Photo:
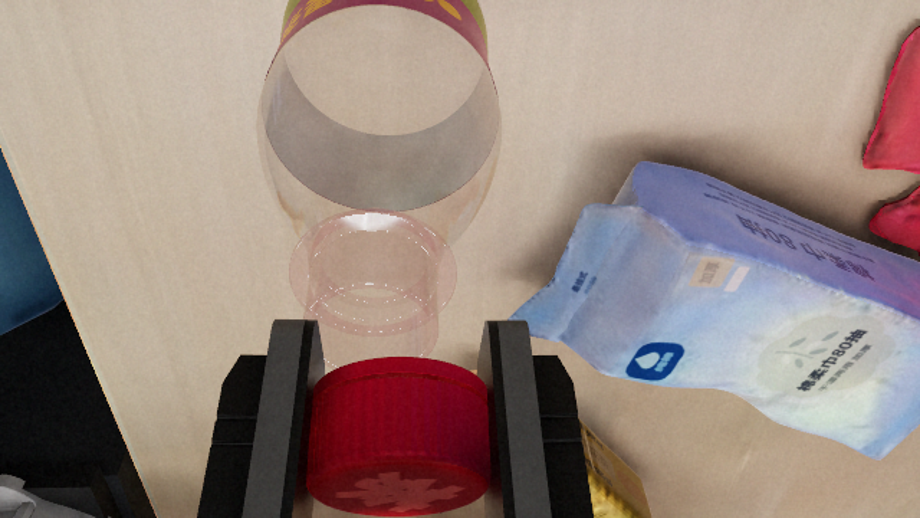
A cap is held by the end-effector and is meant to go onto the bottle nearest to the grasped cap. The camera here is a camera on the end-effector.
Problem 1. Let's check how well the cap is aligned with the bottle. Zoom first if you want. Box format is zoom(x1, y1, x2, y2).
zoom(250, 180, 570, 500)
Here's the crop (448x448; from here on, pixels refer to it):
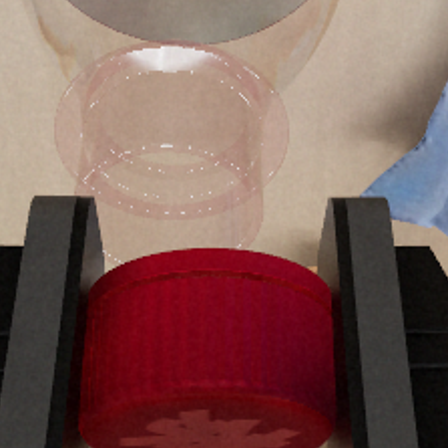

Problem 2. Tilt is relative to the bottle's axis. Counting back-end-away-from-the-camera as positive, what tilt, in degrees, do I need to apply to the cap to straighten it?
-14.8 degrees

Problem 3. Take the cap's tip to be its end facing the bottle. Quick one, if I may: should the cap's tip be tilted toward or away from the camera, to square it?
Away

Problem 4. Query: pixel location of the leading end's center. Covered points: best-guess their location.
[210, 303]

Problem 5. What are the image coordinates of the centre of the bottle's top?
[168, 215]

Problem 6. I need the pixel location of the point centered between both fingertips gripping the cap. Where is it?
[211, 279]

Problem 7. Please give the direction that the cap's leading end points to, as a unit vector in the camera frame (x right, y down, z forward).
[-0.03, -0.82, 0.57]

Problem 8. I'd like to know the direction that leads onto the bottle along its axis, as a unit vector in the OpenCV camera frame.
[-0.06, -0.64, 0.76]

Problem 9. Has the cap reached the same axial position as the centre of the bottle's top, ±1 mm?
No

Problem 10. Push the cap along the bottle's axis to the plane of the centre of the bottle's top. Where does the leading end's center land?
[210, 217]
